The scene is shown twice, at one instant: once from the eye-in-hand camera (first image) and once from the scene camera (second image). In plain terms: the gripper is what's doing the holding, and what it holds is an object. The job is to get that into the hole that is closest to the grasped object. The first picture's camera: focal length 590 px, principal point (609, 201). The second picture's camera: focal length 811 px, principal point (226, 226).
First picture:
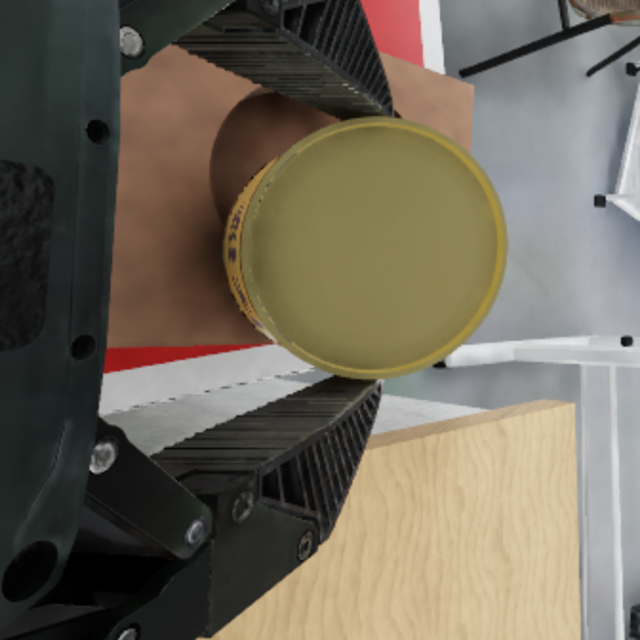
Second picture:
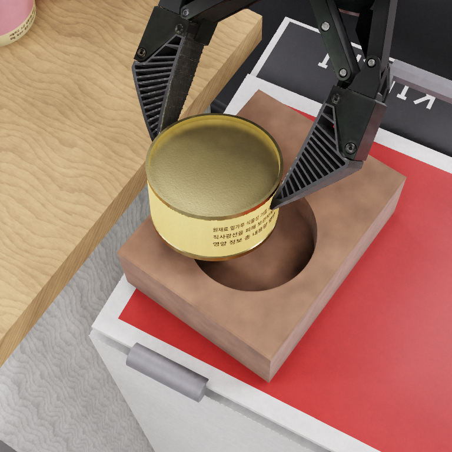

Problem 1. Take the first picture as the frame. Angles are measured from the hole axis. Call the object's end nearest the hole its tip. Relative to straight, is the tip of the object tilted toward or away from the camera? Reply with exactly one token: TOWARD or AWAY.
AWAY
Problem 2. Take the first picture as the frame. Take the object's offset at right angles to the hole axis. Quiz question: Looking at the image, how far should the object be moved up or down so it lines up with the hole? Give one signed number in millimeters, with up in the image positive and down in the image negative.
+23.5 mm
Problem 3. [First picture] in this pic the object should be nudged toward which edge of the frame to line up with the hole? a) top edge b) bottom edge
a
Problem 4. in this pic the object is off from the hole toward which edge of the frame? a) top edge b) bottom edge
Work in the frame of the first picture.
b
